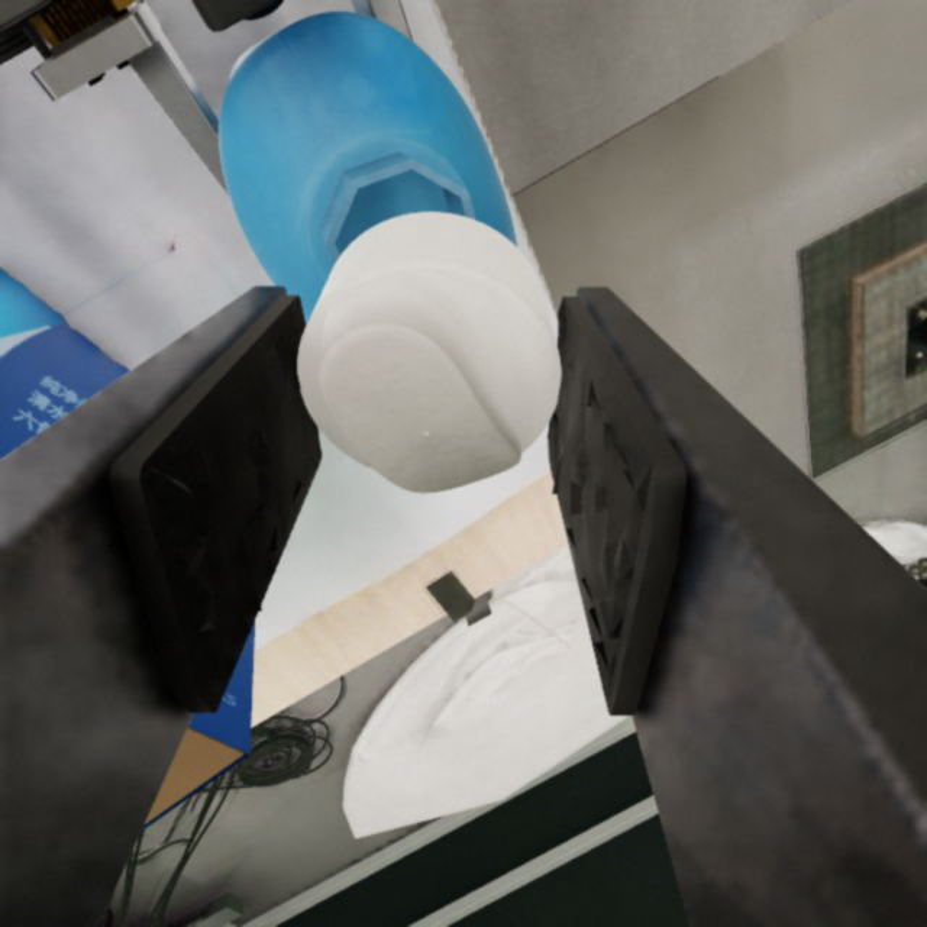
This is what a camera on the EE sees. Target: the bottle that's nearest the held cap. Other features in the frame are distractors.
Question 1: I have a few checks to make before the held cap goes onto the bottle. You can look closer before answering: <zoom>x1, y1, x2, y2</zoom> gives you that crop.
<zoom>210, 20, 680, 490</zoom>
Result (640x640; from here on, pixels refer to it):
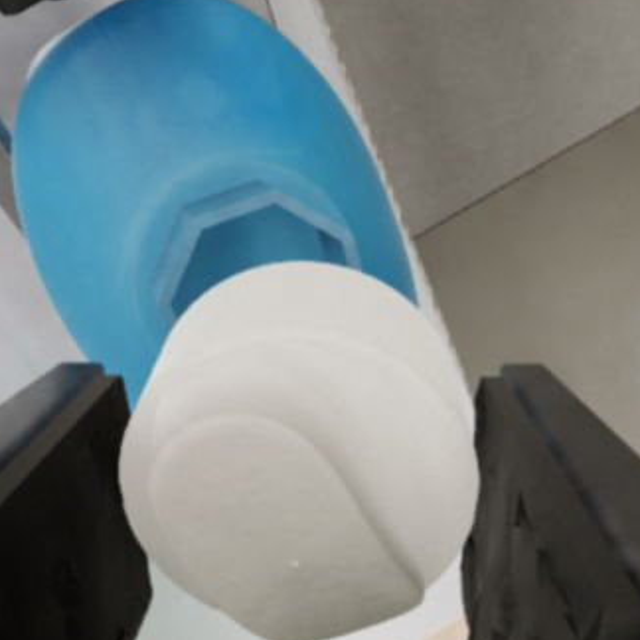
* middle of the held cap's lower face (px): [306, 415]
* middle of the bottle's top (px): [268, 310]
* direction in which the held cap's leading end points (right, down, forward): [0.01, -0.67, 0.74]
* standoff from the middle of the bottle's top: 22.3 mm
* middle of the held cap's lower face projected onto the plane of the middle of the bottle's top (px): [265, 358]
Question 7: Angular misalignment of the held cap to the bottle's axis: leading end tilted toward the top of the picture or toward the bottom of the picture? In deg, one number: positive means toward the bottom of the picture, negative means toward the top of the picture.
-10
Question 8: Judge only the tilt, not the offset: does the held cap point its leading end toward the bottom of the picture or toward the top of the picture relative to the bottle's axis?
up
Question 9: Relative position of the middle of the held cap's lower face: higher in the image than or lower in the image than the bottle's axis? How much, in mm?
5.8 mm lower
